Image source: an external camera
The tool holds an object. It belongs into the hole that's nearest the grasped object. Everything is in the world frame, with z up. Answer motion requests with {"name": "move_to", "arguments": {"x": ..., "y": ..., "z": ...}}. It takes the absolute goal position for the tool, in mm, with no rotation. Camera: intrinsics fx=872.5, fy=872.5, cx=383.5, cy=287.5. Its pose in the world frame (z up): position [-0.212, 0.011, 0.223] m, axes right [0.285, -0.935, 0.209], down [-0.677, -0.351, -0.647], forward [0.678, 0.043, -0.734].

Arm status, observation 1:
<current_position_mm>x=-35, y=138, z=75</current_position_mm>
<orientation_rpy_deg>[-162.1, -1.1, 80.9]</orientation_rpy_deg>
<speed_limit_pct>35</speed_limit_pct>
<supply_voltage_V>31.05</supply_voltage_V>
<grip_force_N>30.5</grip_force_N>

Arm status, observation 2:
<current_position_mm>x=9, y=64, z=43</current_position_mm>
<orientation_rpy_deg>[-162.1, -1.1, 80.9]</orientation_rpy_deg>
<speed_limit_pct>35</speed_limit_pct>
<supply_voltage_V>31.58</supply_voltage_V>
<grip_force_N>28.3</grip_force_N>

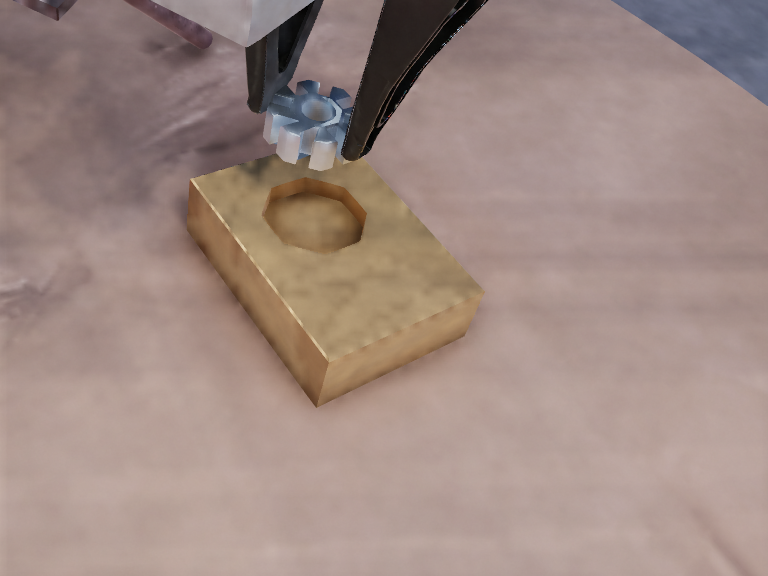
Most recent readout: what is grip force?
28.3 N
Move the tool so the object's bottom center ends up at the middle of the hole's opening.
{"name": "move_to", "arguments": {"x": 2, "y": 56, "z": 18}}
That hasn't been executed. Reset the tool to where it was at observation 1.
{"name": "move_to", "arguments": {"x": -35, "y": 138, "z": 75}}
